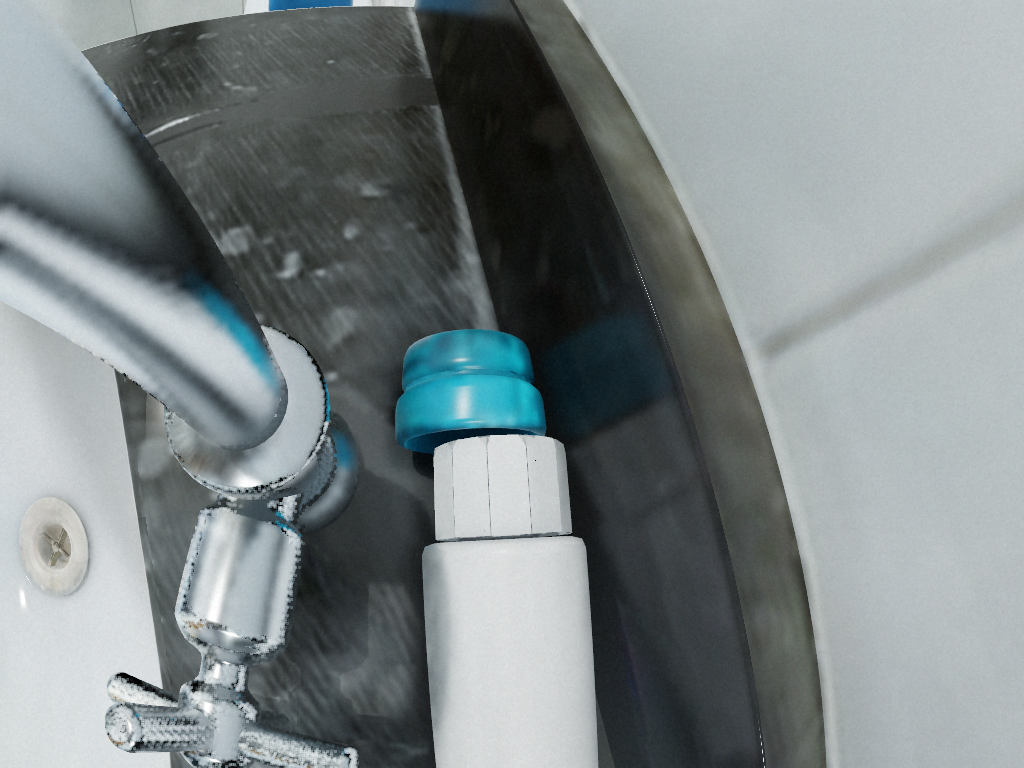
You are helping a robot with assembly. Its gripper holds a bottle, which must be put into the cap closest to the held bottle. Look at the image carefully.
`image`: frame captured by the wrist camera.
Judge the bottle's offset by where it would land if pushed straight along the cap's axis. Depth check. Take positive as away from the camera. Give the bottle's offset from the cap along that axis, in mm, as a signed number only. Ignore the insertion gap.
-2
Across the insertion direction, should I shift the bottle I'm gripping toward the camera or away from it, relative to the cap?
I should shift it away from the camera.
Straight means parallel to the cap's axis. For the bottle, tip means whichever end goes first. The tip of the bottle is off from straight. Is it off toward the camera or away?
away
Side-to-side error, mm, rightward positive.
7 mm
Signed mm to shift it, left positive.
7 mm
